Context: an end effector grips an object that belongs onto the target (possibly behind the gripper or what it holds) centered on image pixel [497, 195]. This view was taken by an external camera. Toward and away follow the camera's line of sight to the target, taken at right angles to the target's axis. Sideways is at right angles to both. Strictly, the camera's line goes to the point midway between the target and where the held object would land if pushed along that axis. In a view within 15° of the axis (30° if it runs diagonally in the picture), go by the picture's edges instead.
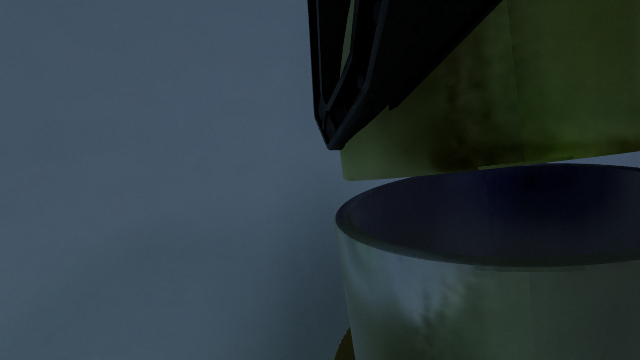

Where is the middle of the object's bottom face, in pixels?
(493, 161)
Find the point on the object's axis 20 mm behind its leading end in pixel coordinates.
(485, 89)
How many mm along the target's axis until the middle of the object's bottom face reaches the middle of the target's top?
7.1 mm
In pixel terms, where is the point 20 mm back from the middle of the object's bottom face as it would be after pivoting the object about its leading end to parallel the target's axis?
(487, 88)
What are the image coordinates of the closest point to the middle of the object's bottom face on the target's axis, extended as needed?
(495, 168)
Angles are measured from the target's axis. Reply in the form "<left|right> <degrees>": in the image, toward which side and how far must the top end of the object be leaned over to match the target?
right 2
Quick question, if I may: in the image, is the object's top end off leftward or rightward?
It is off 2° leftward.
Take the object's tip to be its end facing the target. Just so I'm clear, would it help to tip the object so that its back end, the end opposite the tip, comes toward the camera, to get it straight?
Yes
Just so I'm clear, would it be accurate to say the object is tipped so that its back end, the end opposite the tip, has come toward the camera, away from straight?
No
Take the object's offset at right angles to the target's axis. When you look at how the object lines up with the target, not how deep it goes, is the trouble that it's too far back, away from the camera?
Yes
